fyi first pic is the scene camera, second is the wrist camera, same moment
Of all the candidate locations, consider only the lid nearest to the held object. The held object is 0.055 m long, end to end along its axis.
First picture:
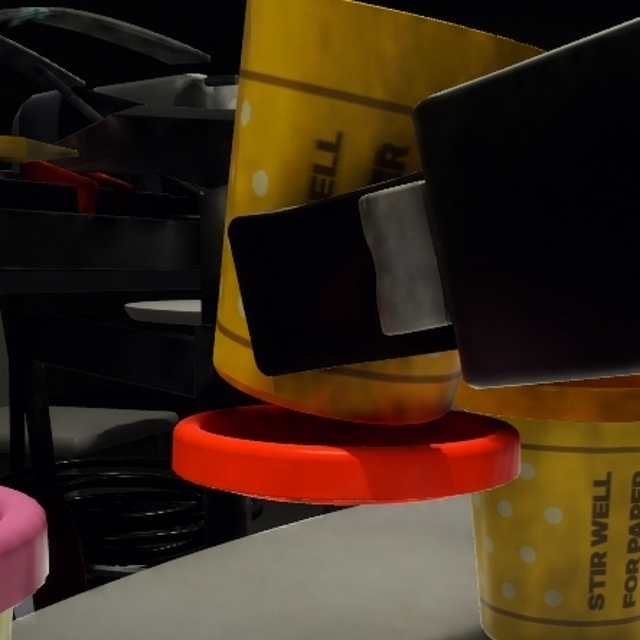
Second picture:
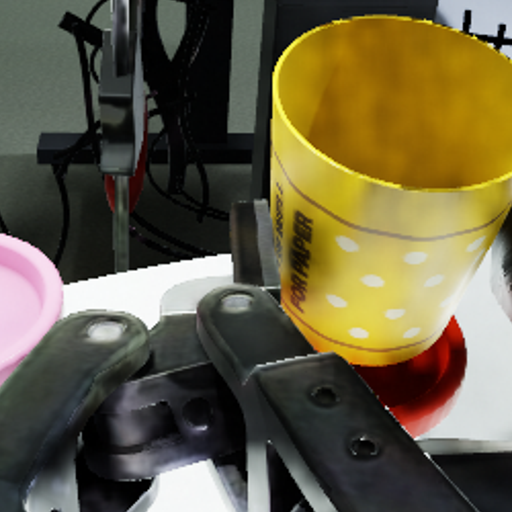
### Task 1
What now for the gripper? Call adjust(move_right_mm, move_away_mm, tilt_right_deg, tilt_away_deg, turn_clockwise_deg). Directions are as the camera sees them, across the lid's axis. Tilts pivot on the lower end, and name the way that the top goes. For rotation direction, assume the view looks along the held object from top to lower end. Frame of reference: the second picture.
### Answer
adjust(-2.1, -6.6, -3, 13, 0)
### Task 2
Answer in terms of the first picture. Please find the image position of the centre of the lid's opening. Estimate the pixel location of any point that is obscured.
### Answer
(349, 424)
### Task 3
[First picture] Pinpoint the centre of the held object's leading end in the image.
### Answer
(331, 389)
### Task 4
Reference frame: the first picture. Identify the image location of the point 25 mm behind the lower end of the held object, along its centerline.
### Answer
(364, 230)
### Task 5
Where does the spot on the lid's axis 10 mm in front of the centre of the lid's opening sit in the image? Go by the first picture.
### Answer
(349, 357)
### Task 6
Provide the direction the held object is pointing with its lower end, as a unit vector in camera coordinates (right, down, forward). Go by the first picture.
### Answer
[-0.21, 0.96, 0.19]
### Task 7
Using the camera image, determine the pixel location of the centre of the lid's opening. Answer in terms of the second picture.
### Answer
(343, 327)
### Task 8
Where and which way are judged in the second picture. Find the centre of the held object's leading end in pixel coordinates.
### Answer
(359, 292)
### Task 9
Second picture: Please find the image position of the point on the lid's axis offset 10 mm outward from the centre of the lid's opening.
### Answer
(349, 289)
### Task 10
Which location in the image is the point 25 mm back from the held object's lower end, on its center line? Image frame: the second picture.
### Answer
(379, 213)
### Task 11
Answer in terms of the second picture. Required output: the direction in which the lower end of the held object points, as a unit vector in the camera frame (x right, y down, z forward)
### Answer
[-0.06, 0.75, 0.66]
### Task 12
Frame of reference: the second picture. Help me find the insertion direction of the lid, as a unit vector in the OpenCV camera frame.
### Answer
[-0.06, 0.89, 0.46]
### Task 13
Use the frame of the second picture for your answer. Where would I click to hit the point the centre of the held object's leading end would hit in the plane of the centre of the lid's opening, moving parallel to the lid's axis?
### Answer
(356, 309)
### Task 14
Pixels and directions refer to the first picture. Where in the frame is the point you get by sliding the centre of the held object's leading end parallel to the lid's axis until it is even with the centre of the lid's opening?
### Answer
(331, 418)
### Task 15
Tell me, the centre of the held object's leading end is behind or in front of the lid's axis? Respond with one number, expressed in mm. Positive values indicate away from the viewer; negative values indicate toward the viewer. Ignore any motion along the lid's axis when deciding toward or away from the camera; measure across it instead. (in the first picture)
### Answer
6.4
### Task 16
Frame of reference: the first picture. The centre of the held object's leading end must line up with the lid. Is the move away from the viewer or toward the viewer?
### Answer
toward
